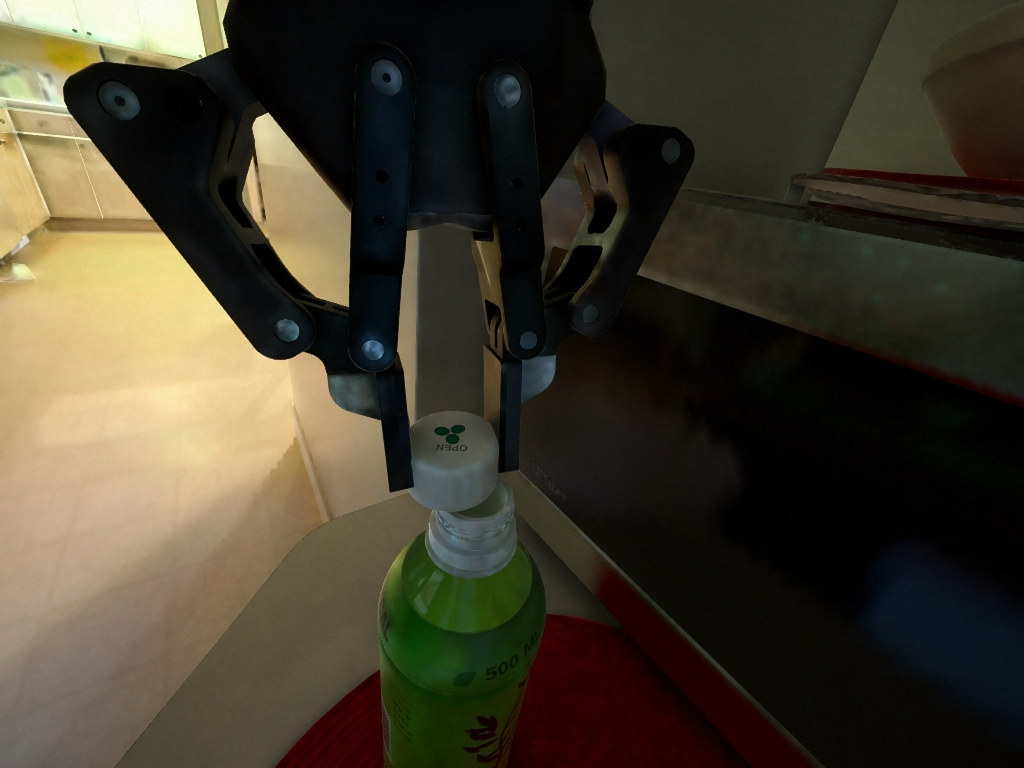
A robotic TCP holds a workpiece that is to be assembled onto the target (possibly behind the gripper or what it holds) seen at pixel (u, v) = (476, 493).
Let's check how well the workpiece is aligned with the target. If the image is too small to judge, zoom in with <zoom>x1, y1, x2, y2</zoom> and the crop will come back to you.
<zoom>330, 430, 570, 670</zoom>
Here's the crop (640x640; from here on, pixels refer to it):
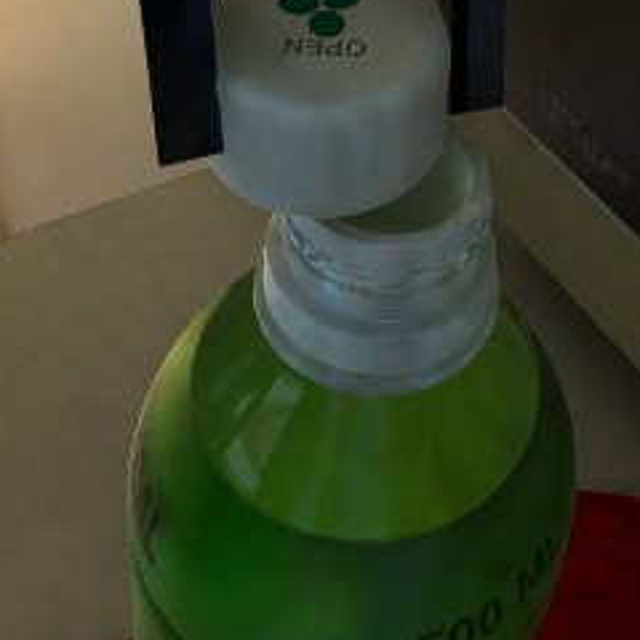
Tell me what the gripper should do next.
Swing the workpiece's back end 2.7 deg right and 3.2 deg away from the camera, pivoting on its lower end. Move the workpiece 8.6 mm right and 2.8 mm toward the camera. Then slide it straight on.
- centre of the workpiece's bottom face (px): (325, 126)
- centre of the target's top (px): (391, 168)
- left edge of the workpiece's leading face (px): (203, 122)
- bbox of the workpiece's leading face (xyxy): [201, 46, 444, 223]
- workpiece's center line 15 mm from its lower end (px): (326, 34)
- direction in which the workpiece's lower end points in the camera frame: [-0.08, 0.84, 0.53]
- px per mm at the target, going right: 8.0
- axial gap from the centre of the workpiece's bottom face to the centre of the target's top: 3.6 mm
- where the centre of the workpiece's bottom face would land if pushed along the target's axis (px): (323, 148)
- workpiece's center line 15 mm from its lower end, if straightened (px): (332, 30)
